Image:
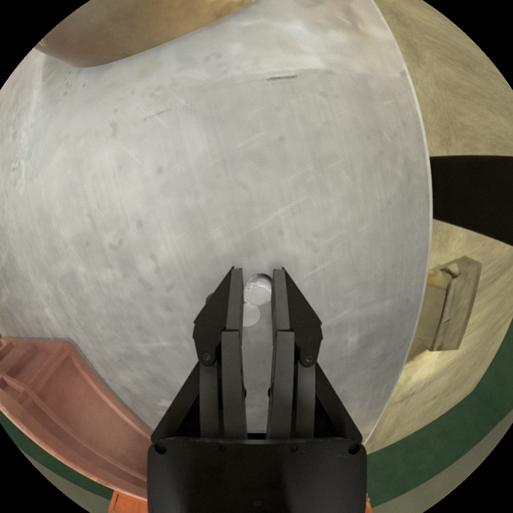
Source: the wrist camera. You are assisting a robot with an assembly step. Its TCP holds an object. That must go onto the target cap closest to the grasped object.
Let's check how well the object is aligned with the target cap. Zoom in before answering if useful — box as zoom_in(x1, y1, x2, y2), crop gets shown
zoom_in(210, 230, 310, 330)
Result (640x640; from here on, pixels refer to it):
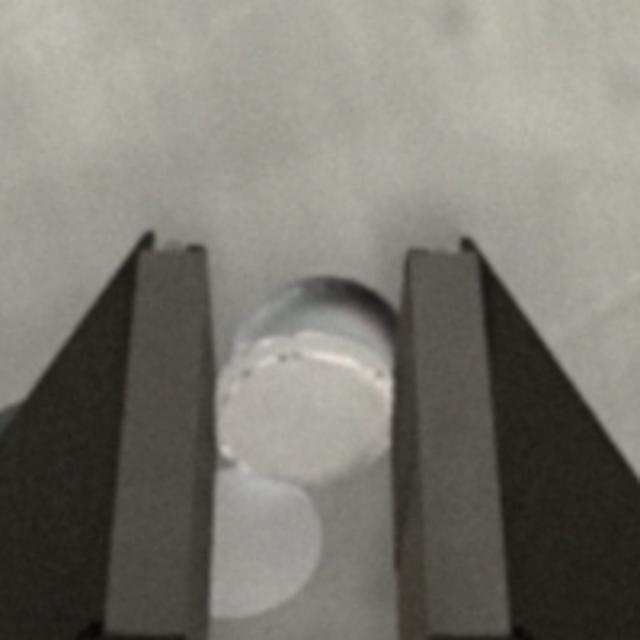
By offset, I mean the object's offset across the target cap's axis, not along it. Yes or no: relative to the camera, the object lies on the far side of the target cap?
Yes
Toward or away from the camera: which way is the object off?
Away from the camera
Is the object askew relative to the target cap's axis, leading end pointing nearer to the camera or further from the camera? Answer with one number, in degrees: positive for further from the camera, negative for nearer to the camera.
-12
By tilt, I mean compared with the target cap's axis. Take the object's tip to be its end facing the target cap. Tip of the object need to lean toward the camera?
No
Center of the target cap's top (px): [323, 369]
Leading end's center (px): [304, 405]
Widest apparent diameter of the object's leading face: 188 px
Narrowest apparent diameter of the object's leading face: 141 px
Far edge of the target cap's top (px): [331, 448]
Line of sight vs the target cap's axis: 27°
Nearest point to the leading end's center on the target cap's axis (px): [325, 388]
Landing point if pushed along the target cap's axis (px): [302, 386]
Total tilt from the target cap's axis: 12°
